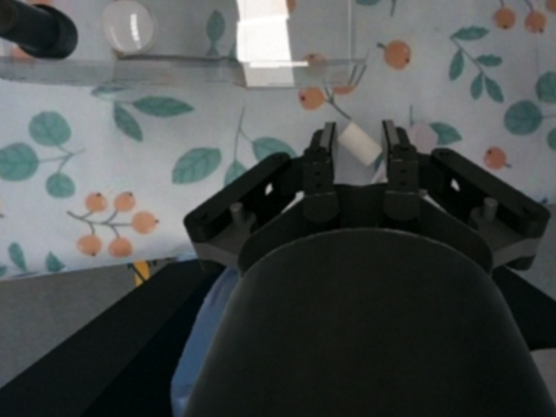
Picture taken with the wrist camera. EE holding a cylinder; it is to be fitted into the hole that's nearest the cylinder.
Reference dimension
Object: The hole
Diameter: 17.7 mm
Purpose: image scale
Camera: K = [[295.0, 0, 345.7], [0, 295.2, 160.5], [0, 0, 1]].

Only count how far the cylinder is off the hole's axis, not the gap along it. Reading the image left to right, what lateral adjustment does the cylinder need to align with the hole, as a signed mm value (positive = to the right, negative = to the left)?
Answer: -4 mm
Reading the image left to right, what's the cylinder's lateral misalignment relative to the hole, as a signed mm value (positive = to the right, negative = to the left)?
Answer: +4 mm
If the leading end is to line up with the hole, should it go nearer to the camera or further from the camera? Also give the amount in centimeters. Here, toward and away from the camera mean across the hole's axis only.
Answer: Can't tell exactly from this view: somewhere between 1.5 cm nearer and 0.4 cm further. I'd look again from closer, or from another side.
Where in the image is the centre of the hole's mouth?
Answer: x=384, y=175
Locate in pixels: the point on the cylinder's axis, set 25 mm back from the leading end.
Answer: x=346, y=132
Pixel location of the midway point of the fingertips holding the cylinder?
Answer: x=359, y=138
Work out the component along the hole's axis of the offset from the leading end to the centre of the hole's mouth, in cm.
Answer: 1.2 cm
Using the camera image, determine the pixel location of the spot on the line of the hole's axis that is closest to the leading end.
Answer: x=371, y=162
